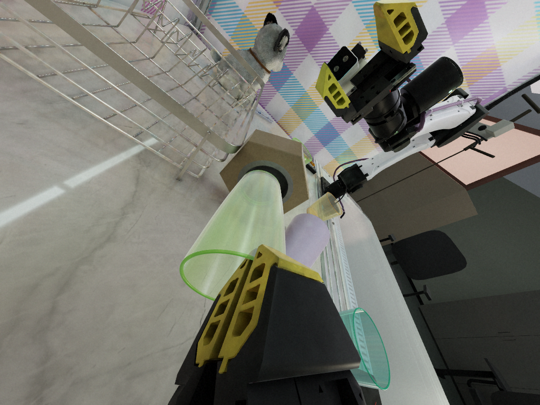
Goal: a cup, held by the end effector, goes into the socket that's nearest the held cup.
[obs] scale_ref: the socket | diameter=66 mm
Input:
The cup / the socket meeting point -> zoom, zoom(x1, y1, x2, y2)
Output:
zoom(180, 160, 370, 350)
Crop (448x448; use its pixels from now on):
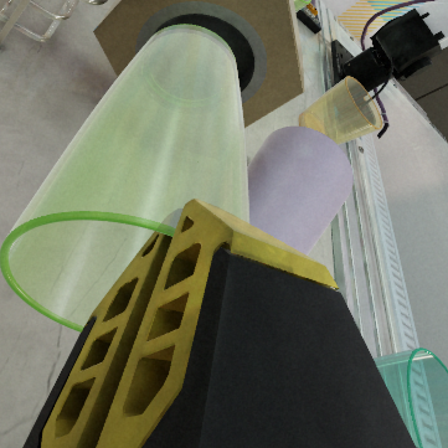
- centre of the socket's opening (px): (200, 62)
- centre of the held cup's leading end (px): (189, 66)
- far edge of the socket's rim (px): (188, 100)
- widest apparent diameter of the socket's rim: 108 px
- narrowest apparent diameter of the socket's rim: 88 px
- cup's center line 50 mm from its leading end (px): (174, 119)
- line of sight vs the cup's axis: 34°
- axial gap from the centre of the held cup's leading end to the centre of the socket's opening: 1.8 mm
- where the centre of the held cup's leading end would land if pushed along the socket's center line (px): (189, 64)
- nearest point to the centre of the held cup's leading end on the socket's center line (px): (199, 64)
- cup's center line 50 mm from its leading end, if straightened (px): (171, 122)
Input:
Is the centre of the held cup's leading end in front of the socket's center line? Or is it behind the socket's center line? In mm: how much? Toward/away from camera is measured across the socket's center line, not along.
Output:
behind, 3.9 mm
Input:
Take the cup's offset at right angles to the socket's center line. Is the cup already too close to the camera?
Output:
No
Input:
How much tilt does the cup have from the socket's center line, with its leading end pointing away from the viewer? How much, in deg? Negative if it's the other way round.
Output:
4
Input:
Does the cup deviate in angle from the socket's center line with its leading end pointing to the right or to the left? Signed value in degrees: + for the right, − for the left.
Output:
-1
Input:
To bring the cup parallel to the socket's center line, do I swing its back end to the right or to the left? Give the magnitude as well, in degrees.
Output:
left, 1°
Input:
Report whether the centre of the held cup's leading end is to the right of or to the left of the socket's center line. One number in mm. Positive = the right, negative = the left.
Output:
-5.8
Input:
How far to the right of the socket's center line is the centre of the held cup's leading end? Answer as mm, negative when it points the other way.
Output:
-5.8
